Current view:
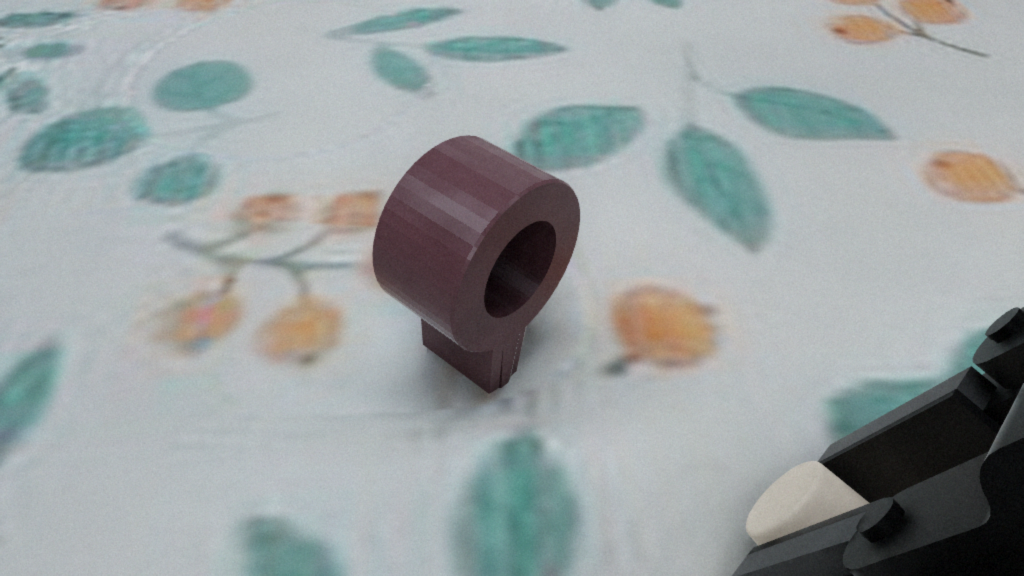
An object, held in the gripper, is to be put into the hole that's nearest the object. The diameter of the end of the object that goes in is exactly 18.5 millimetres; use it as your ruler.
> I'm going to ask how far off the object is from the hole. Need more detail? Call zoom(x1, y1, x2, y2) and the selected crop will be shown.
zoom(370, 106, 840, 576)
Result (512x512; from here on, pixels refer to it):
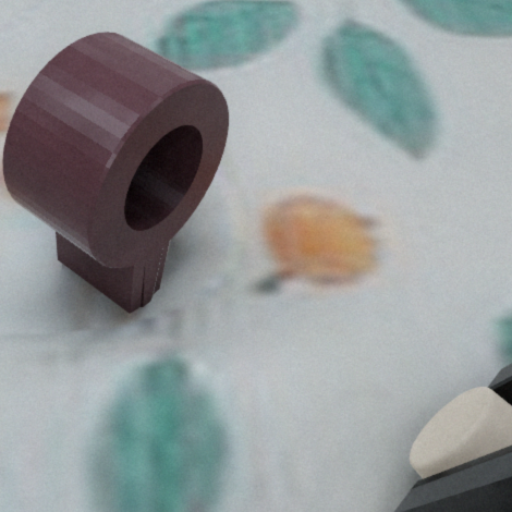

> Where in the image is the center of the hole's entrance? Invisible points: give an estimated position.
(165, 179)

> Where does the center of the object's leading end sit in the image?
(447, 424)

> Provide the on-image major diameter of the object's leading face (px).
111

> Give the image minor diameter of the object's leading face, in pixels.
37

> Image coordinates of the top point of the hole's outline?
(197, 128)

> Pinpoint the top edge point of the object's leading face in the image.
(487, 385)

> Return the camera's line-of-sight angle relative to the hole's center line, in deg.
63

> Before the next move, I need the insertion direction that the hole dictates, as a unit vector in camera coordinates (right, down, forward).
[-0.75, -0.48, 0.45]

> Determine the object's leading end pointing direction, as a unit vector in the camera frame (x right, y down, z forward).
[-0.70, -0.70, 0.14]

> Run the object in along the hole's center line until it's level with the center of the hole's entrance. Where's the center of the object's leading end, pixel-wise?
(162, 234)

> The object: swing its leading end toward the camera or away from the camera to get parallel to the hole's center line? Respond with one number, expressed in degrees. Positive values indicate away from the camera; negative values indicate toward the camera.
+19

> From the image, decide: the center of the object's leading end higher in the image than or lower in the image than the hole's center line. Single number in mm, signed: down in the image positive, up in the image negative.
+8.2

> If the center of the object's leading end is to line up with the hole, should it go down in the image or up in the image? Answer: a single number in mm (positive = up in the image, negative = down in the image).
+8.2

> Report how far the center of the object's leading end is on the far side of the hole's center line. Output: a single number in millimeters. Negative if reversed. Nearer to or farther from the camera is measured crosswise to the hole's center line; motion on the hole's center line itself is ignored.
+10.9

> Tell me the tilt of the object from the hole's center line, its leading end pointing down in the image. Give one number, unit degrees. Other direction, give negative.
-12

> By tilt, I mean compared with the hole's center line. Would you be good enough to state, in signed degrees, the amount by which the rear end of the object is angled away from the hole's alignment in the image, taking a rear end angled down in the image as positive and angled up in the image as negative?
+12°
